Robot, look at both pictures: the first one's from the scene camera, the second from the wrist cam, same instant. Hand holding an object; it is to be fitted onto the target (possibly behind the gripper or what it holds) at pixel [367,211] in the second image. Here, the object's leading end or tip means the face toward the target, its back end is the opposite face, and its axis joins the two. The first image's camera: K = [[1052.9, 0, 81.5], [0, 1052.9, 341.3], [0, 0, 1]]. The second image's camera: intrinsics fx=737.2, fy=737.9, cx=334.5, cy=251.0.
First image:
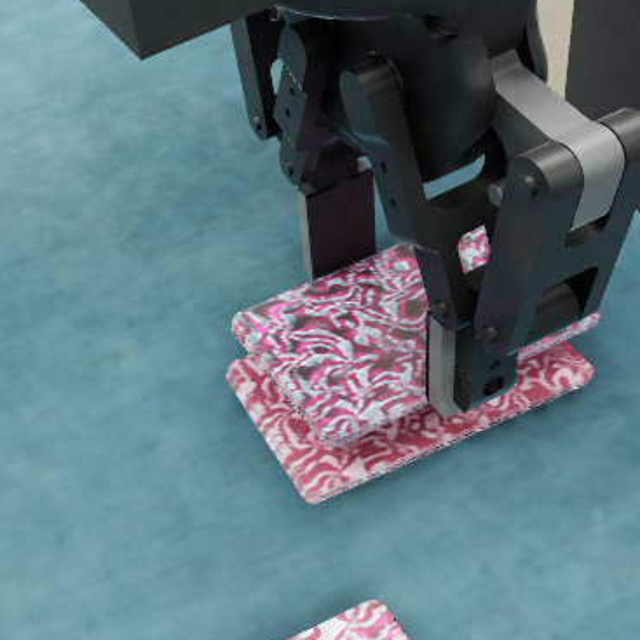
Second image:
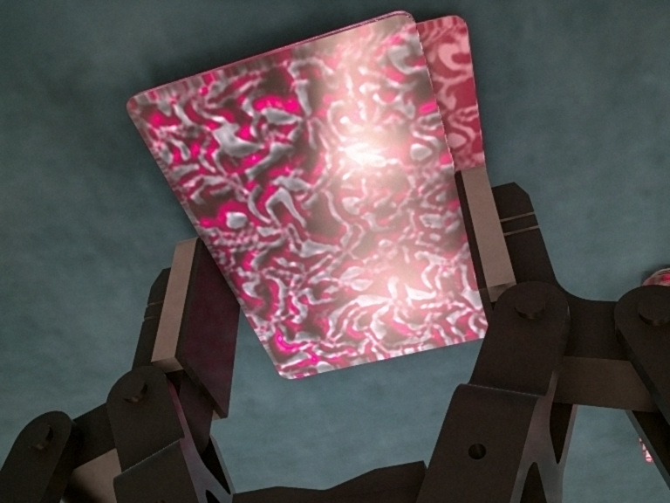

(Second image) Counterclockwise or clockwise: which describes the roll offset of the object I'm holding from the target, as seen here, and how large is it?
Counterclockwise, 4.3°.

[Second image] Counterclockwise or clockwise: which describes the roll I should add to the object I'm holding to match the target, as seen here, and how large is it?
Clockwise, 4.3°.

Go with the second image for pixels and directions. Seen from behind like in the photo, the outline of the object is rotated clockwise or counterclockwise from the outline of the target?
counterclockwise

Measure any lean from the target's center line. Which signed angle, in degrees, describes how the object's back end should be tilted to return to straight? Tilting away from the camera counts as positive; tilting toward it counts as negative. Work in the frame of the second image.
+3.1°

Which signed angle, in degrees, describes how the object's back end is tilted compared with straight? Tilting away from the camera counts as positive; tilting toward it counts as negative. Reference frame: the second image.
-3.1°

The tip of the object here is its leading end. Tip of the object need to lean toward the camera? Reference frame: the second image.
Yes

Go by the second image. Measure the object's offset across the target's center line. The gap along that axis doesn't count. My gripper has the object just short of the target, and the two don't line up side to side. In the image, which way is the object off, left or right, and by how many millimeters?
Left, 7.4 mm

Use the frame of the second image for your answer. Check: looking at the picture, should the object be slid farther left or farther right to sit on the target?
Farther right

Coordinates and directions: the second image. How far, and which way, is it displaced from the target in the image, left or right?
7.4 mm left

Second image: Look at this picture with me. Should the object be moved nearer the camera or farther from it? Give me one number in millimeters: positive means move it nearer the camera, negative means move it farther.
-4.6 mm
